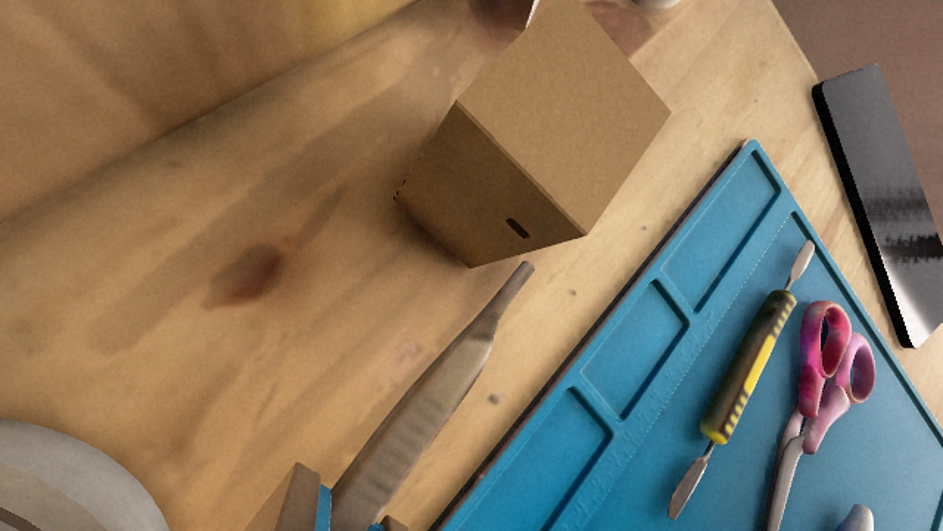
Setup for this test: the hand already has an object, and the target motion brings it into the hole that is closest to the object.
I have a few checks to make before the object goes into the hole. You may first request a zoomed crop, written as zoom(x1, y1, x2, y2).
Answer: zoom(470, 170, 660, 360)
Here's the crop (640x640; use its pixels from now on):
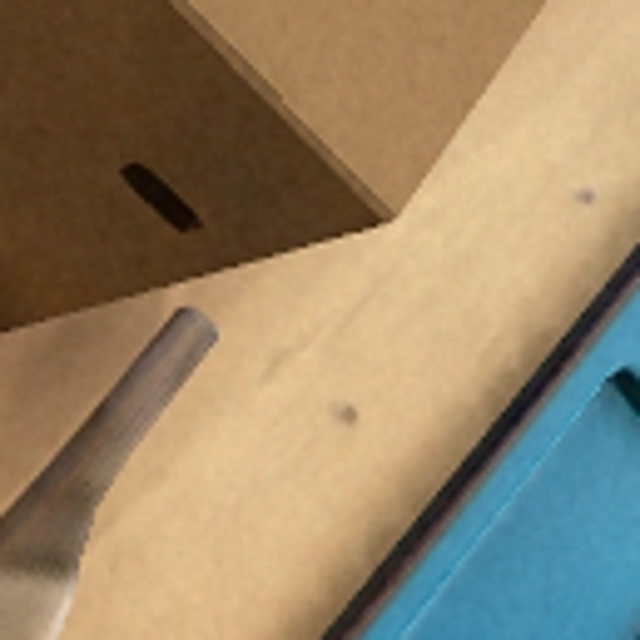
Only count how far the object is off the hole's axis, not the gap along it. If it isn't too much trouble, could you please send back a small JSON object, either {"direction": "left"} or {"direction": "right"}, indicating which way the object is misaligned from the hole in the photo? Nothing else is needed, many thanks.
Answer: {"direction": "right"}
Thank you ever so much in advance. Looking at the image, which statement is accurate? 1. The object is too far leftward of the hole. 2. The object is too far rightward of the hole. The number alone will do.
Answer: 2
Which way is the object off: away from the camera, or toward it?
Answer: away
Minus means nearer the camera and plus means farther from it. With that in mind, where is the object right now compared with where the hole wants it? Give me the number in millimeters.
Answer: +3 mm
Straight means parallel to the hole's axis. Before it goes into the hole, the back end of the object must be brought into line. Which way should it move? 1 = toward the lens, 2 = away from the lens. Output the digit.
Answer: 1
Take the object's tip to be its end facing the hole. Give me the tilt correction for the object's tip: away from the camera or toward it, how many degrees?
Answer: Away from the camera, 7°
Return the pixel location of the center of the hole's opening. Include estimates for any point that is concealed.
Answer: (161, 198)
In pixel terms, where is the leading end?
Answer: (203, 314)
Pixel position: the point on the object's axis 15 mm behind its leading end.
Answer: (73, 489)
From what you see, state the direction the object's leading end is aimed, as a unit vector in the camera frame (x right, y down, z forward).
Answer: [0.60, -0.77, 0.19]
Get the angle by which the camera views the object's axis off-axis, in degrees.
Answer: 73
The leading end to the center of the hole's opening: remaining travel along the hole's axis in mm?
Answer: 4 mm
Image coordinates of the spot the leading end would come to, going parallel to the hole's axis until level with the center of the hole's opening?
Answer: (232, 275)
